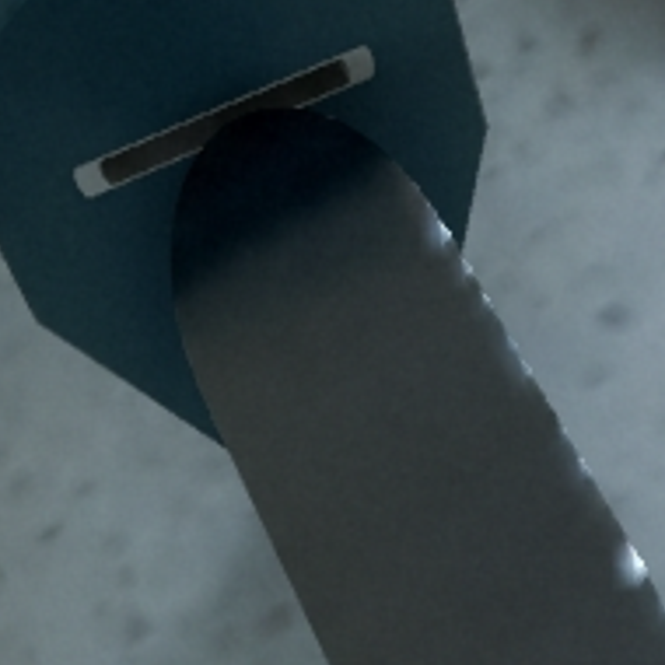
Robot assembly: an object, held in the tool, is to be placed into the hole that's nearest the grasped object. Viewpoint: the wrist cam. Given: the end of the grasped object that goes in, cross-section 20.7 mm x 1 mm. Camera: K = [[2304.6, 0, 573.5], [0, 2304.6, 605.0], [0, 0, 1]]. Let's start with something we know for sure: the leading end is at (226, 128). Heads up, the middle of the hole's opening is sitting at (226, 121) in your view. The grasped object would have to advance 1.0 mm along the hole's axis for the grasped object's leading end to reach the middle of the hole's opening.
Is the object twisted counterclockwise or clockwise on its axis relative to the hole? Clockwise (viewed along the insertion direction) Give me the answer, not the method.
counterclockwise
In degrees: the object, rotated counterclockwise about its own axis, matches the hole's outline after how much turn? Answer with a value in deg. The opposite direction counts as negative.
-17
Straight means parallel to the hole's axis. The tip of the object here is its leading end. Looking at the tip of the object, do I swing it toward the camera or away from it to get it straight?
Away
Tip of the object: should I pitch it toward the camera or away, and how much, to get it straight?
Away, 4°
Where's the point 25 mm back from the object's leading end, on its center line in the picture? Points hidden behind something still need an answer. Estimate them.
(331, 330)
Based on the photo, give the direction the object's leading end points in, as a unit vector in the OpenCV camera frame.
[-0.41, -0.74, 0.54]
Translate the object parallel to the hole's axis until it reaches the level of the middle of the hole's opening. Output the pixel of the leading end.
(222, 121)
